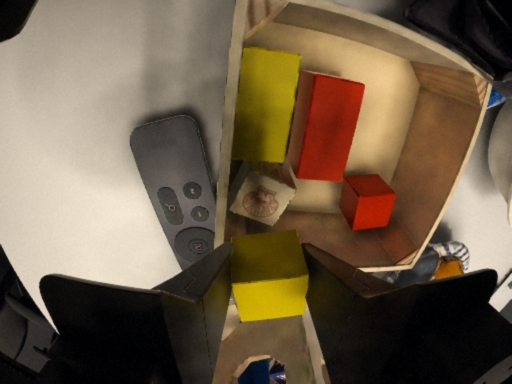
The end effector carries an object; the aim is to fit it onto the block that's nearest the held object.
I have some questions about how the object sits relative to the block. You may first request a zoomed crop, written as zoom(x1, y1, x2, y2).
zoom(170, 150, 380, 360)
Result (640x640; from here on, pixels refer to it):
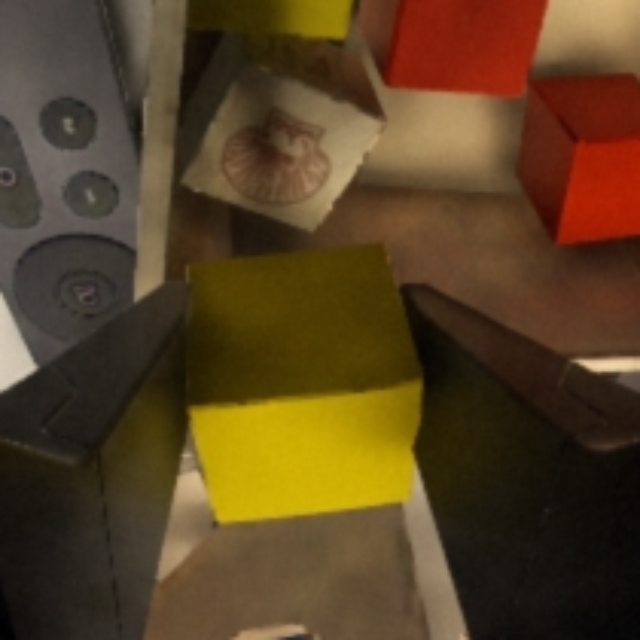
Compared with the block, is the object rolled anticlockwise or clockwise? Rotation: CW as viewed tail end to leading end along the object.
Anticlockwise
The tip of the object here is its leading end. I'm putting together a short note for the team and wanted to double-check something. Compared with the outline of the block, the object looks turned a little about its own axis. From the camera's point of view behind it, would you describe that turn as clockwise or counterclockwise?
Counterclockwise
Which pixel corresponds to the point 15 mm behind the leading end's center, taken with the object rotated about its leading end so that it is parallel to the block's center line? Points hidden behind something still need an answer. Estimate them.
(300, 392)
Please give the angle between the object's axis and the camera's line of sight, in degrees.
46
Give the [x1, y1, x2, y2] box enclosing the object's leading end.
[186, 239, 383, 386]
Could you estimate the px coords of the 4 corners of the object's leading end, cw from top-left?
(186, 261), (383, 239), (379, 367), (210, 386)
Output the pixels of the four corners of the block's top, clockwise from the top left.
(245, 59), (390, 121), (314, 236), (177, 186)
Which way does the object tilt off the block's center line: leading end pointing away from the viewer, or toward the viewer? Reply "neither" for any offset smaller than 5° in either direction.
neither
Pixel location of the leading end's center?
(290, 319)
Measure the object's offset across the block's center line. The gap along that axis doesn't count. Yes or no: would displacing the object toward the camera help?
Yes
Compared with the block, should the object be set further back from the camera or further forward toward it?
Further forward
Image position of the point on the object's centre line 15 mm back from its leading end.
(301, 393)
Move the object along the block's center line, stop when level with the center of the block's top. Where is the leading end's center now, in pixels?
(274, 195)
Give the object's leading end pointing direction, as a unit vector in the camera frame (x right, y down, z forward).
[-0.07, -0.52, 0.85]
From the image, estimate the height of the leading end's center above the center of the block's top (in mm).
33.7
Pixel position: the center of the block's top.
(283, 154)
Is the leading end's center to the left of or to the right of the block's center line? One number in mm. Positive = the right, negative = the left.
-2.7
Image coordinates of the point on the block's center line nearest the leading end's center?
(302, 276)
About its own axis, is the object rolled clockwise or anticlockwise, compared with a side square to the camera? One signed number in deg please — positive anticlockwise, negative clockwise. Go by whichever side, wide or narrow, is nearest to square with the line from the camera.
-3
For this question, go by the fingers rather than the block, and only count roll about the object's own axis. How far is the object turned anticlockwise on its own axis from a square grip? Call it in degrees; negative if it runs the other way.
6
